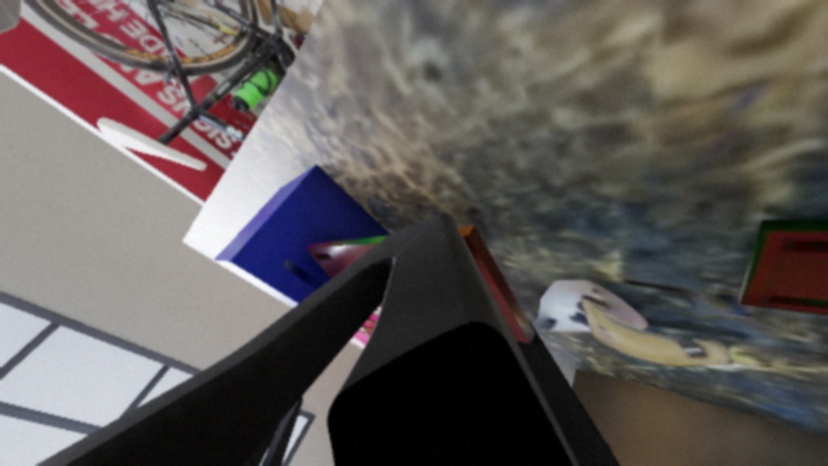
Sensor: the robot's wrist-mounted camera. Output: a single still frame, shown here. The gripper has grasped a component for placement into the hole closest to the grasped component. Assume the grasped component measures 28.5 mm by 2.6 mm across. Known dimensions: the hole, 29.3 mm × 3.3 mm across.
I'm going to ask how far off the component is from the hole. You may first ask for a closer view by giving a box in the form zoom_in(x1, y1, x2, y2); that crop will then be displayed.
zoom_in(200, 80, 570, 450)
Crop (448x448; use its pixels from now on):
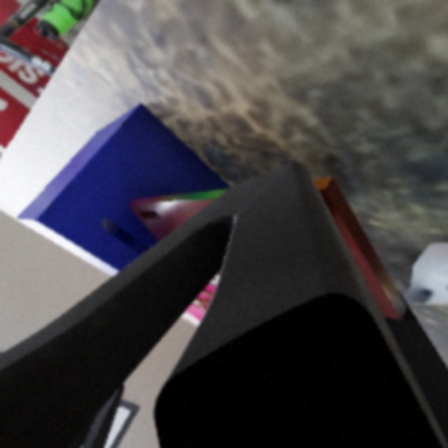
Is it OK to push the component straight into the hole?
No. Twist the component 12.5° anticlockwise, as seen from its rear end. Shift the component 5.0 mm toward the bottom of the picture and 4.9 mm nearer to the camera. Then guide it straight in.
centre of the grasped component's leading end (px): (158, 234)
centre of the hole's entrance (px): (139, 247)
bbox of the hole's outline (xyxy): [98, 217, 175, 273]
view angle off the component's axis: 22.8°
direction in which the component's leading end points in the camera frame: [-0.63, 0.07, 0.77]
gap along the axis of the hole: 1.0 mm
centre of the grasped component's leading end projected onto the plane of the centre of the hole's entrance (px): (156, 234)
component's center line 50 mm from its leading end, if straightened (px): (253, 244)
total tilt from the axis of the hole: 1.4°
